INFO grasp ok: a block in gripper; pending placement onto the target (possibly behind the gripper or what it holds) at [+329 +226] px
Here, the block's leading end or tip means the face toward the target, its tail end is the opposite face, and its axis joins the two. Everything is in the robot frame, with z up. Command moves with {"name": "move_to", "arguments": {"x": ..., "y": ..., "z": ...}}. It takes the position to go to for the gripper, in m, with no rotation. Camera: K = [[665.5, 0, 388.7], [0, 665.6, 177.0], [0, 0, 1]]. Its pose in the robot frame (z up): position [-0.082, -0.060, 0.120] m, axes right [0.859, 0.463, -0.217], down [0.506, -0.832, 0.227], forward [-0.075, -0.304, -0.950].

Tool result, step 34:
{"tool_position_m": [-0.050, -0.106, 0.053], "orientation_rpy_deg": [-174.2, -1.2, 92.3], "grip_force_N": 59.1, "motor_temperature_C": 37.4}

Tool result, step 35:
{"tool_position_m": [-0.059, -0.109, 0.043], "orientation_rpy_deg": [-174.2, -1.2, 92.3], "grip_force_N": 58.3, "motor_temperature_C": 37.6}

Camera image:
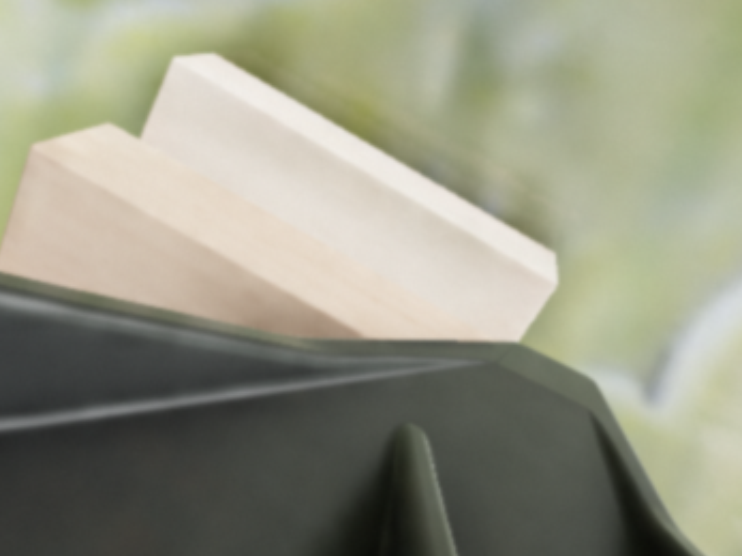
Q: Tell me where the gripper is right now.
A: [-0.059, -0.109, 0.043]

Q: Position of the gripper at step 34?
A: [-0.050, -0.106, 0.053]

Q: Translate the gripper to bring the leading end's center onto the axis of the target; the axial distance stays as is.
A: {"name": "move_to", "arguments": {"x": -0.067, "y": -0.106, "z": 0.043}}

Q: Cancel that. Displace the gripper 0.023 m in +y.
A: {"name": "move_to", "arguments": {"x": -0.059, "y": -0.086, "z": 0.043}}
